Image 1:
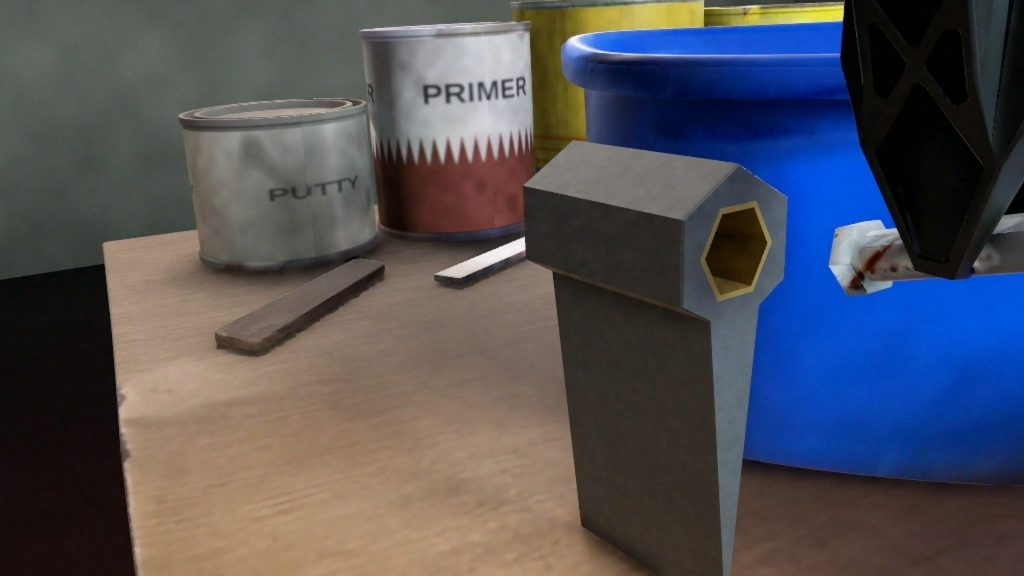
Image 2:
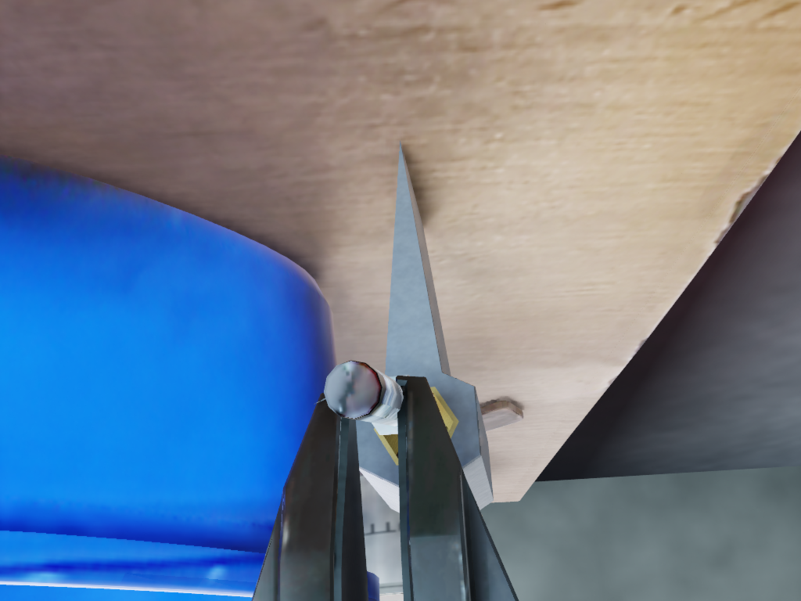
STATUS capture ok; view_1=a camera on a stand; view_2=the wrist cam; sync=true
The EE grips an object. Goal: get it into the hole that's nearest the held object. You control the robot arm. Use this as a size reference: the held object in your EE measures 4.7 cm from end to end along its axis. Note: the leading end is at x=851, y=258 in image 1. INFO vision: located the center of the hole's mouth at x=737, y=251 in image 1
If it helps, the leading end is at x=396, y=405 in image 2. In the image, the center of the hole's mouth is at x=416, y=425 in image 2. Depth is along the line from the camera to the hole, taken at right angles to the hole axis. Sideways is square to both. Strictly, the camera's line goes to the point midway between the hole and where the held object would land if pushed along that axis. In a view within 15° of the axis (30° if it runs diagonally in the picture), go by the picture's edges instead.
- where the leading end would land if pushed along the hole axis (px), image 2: x=413, y=438
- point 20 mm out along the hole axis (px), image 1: x=838, y=275
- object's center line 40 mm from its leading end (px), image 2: x=360, y=392
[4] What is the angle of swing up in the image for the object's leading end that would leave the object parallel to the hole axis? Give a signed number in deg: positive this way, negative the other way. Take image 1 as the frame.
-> 15
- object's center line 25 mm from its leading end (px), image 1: x=1016, y=243
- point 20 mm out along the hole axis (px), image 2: x=400, y=393
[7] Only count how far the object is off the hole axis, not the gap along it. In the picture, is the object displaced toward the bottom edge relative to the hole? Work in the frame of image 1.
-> No
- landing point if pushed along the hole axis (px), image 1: x=740, y=234
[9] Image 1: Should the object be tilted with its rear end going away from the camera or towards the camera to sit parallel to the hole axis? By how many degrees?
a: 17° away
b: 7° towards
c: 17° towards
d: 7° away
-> d
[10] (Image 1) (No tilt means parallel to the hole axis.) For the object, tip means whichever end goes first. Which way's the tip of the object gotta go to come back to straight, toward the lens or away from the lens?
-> Toward
